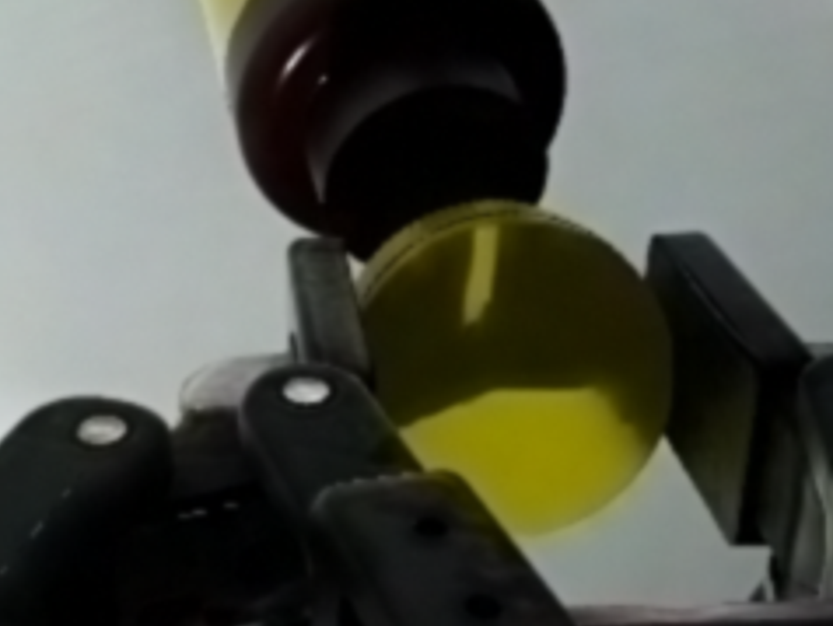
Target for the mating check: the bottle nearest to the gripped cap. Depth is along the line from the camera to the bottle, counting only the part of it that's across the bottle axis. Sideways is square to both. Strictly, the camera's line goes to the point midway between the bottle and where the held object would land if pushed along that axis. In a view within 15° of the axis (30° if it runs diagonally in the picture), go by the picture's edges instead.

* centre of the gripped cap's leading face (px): (489, 355)
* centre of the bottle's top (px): (436, 185)
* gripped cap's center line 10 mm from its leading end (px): (505, 374)
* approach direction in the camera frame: [-0.14, -0.61, 0.78]
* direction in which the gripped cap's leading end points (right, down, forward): [-0.02, -0.19, 0.98]
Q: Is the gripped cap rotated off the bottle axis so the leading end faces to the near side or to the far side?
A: far side
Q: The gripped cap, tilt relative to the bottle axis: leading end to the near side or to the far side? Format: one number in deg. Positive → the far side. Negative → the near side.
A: 28
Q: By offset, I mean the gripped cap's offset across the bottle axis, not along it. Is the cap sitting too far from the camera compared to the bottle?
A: Yes
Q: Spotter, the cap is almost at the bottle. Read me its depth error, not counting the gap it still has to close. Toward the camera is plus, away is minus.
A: -8 mm
